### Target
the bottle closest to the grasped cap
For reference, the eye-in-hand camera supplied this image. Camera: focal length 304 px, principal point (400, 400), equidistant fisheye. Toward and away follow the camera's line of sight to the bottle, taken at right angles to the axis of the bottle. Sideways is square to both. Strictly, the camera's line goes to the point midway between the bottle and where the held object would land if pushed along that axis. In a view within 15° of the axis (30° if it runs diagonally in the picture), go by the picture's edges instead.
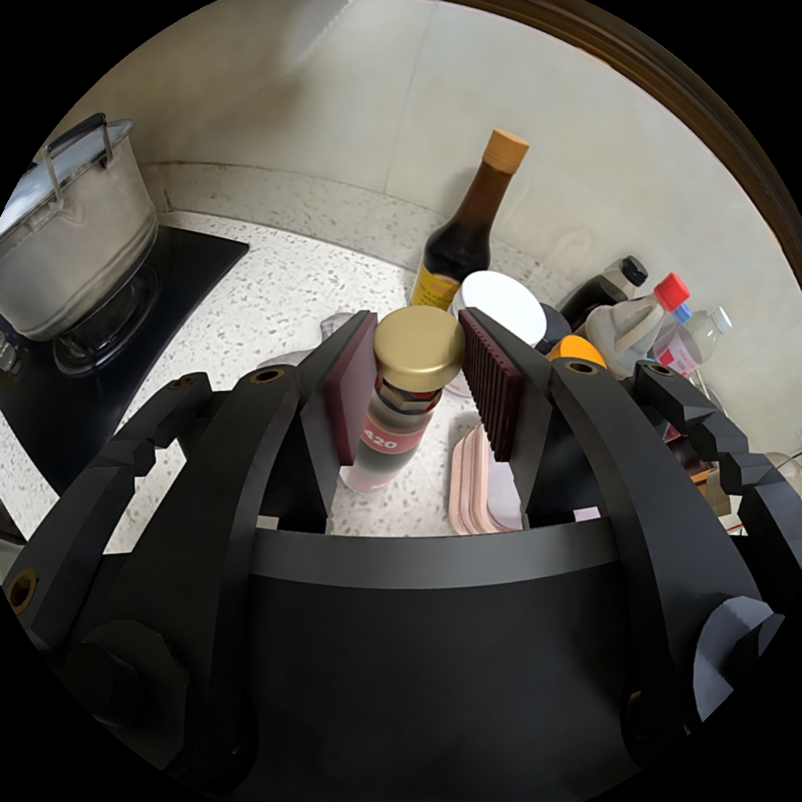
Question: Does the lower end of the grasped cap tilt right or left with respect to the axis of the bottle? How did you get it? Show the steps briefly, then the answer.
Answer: Lower end at (419, 355)
10 mm back along its center line: (419, 338)
If it were straight, that would be at (426, 340)
The difference has a component of 8.2 px left
At about 2.82 px/mm, that's 8.2 / 2.82 = 2.9 mm
Its tail end leans asin(2.9 / 10) = 17° that way, so its lower end points right
Answer: right
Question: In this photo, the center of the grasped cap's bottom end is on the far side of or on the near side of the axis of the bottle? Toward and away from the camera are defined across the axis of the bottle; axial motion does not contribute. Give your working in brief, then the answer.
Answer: Lower end at (419, 355), bottle at (414, 372)
Gap along the axis ≈ 9.4 mm
Pushed straight on, it lands at (413, 368)
Its miss has a component of 3.3 px to the far side
Scale that way ≈ 2.05 px/mm
Offset = 3.3 / 2.05 = 1.6 mm
Answer: far side
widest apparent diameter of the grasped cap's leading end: 87 px
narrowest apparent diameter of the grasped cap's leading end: 68 px
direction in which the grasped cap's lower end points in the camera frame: [0.06, 0.51, 0.86]
